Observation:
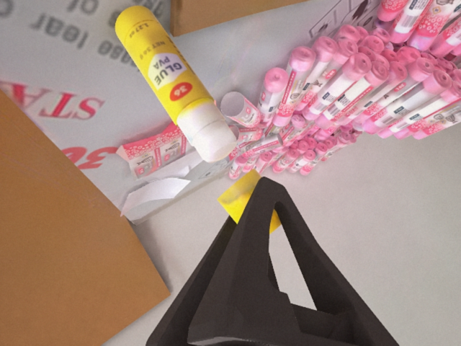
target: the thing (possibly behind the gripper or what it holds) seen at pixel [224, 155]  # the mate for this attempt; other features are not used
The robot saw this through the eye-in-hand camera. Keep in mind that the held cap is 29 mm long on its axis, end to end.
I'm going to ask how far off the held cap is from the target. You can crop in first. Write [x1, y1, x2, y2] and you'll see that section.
[180, 120, 310, 250]
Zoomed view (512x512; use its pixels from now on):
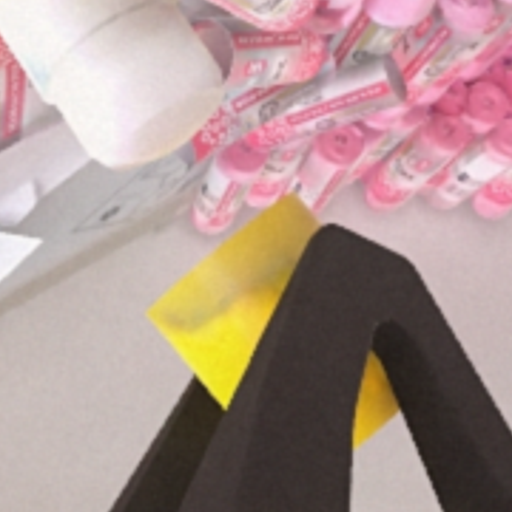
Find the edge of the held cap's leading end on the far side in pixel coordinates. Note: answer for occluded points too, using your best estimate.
(223,255)
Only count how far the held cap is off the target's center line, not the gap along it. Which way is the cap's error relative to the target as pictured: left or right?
Left
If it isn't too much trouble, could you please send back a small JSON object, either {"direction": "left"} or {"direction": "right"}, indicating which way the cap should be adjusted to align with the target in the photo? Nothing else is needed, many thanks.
{"direction": "right"}
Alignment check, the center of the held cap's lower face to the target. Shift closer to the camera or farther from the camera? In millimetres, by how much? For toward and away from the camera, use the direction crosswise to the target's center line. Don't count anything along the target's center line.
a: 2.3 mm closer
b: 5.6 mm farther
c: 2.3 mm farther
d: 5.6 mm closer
d
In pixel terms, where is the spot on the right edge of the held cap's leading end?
(294,190)
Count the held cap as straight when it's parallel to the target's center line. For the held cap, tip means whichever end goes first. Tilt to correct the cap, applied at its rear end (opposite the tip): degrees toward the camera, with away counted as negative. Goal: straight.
6°
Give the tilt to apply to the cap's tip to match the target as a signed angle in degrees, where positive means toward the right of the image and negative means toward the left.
+5°
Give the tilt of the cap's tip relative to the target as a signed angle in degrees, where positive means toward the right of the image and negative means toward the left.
-5°
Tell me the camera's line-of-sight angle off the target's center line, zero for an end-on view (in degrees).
75°
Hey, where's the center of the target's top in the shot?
(174,139)
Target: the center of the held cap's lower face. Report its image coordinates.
(220,252)
